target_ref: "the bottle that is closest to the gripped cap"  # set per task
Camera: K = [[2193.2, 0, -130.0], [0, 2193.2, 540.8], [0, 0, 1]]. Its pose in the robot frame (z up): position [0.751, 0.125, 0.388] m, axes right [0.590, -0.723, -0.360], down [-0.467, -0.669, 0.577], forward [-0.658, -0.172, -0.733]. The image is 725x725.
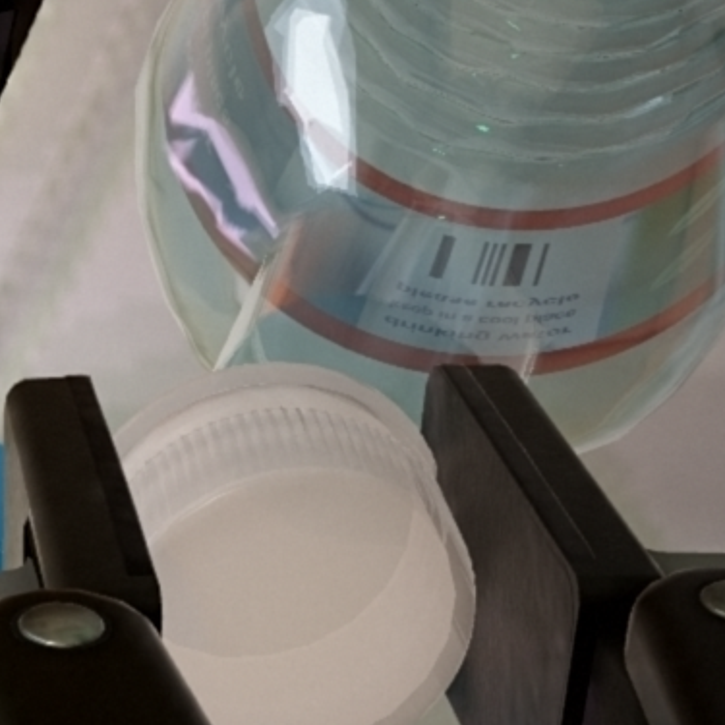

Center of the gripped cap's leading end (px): (256, 527)
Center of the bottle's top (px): (354, 426)
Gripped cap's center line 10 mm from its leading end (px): (280, 595)
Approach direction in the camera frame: [0.36, -0.58, 0.73]
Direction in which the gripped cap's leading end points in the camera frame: [-0.02, -0.51, 0.86]
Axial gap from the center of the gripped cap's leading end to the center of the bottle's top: 0.0156 m
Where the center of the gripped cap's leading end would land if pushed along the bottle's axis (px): (300, 418)
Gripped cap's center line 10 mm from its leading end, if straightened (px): (225, 605)
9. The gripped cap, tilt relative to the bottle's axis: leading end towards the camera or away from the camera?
Away
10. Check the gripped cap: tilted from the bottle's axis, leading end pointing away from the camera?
Yes
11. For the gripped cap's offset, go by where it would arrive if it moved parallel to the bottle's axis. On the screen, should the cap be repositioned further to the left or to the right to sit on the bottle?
It should be repositioned further to the right.
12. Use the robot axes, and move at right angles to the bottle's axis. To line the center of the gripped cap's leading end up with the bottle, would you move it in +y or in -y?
-y
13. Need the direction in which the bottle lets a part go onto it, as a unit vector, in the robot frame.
[0.00, 0.00, -1.00]
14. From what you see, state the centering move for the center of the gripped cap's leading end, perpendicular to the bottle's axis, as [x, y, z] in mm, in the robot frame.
[3.0, -3.2, 0.0]
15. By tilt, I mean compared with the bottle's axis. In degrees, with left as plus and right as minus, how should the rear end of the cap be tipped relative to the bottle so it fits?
+20°
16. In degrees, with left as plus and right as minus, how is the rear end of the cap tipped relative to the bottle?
-20°
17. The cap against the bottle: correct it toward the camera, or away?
toward the camera
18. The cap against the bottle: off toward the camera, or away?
away
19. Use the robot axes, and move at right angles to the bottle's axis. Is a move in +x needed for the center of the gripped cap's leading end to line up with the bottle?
Yes
